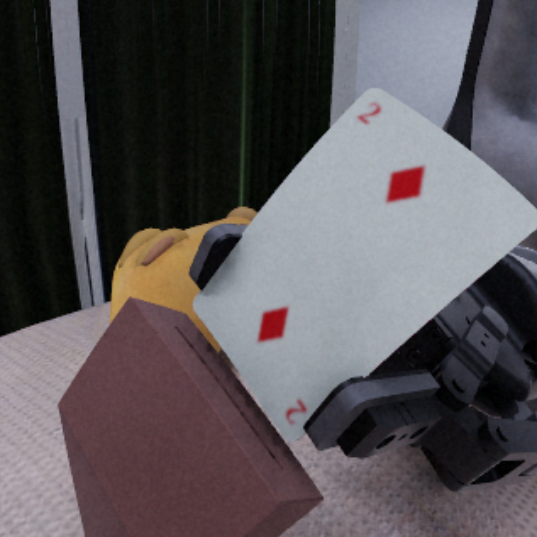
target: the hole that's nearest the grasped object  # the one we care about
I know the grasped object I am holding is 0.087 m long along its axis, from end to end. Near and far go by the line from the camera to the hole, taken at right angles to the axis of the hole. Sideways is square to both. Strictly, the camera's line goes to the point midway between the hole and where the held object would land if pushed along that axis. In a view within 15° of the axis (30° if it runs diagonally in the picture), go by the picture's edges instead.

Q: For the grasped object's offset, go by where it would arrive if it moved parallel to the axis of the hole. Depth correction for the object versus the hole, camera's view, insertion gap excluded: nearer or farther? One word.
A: nearer
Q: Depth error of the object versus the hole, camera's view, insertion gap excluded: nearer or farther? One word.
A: farther
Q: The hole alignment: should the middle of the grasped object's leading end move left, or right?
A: right
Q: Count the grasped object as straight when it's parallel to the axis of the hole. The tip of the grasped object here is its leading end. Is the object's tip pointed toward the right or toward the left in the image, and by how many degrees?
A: Toward the right, 1.8°
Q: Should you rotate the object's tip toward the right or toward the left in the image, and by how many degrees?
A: Toward the left, 1.8°
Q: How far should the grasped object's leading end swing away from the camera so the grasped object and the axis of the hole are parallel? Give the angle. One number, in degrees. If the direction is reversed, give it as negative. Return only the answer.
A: -8.0
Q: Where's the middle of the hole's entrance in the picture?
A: [224, 390]
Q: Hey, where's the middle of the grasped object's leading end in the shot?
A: [236, 368]
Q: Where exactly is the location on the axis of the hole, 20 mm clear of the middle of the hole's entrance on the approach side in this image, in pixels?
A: [271, 340]
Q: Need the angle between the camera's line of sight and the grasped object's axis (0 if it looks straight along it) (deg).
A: 63.7°
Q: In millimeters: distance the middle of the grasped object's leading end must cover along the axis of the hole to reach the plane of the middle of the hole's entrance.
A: 6.4 mm
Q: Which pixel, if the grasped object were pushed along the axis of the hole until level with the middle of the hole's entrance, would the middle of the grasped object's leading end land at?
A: [222, 383]
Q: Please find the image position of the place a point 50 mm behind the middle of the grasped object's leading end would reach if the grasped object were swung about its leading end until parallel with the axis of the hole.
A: [360, 242]
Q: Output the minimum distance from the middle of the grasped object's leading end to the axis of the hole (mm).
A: 3.3 mm
